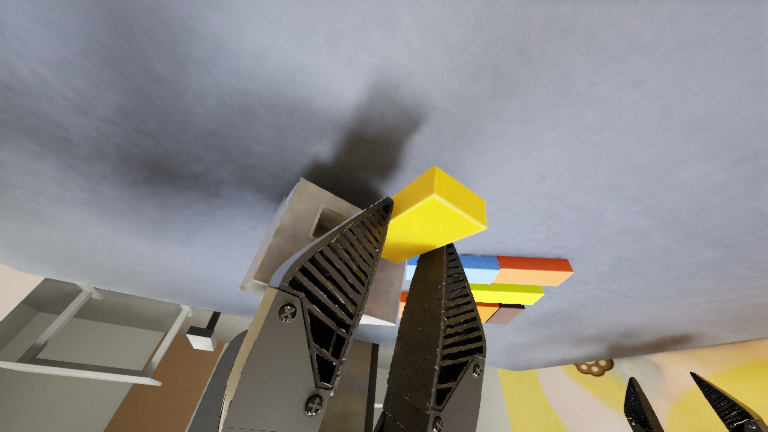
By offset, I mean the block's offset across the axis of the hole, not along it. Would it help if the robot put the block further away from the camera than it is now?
No
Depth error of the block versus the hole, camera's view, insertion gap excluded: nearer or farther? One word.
farther
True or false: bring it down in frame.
False
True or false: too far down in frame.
True
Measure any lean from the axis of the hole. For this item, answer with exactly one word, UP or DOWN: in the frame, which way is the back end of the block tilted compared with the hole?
UP
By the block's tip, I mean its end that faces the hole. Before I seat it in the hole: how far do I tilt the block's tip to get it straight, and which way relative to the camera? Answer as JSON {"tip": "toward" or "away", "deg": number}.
{"tip": "away", "deg": 2}
